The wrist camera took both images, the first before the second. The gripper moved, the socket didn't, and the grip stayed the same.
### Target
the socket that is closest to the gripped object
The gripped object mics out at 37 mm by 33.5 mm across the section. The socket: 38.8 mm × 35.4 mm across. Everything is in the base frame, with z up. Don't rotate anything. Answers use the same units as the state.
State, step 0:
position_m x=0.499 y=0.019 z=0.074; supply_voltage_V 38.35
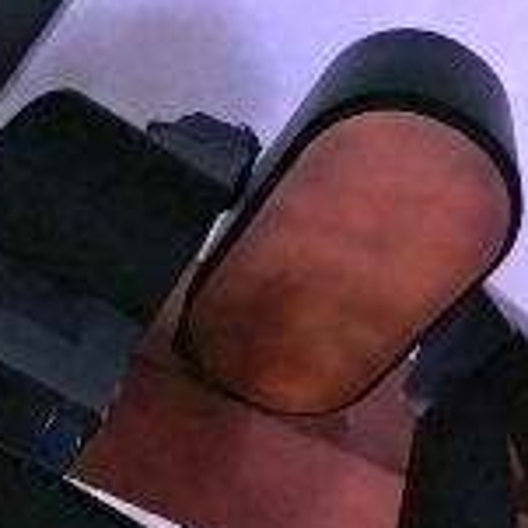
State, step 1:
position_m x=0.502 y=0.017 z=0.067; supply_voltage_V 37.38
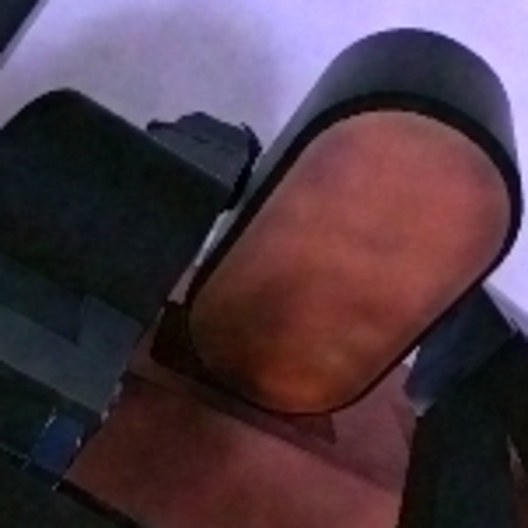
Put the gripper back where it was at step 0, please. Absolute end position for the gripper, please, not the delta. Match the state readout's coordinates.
x=0.499 y=0.019 z=0.074
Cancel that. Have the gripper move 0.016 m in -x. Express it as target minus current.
x=-0.016 y=0.000 z=0.000
